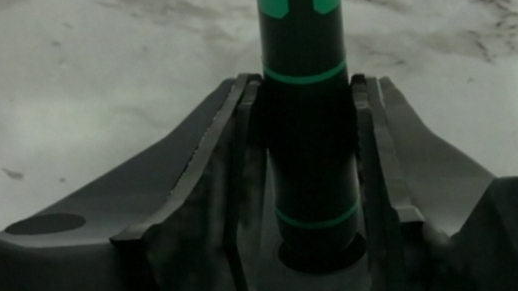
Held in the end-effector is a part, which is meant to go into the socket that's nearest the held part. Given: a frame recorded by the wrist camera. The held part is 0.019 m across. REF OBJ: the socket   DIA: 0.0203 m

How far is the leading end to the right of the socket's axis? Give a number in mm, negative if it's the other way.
-0.3

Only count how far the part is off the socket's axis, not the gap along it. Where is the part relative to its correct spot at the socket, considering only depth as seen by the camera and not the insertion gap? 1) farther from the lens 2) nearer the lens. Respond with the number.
1

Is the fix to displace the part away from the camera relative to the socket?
No

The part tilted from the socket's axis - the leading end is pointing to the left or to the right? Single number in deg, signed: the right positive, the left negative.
0

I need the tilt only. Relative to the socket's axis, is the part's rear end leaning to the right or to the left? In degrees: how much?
0°

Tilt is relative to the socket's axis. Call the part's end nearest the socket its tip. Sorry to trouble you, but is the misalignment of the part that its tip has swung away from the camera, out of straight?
Yes

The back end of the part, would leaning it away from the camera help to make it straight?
Yes
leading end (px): x=319, y=232
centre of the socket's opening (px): x=322, y=248
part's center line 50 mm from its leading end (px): x=303, y=50
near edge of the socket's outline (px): x=324, y=273
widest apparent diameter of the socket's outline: 90 px
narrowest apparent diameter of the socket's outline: 47 px
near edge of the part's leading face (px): x=322, y=261
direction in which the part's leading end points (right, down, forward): [0.03, 0.82, 0.57]
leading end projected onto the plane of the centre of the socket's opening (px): x=320, y=241
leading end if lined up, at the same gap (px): x=321, y=239
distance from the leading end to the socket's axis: 3.1 mm
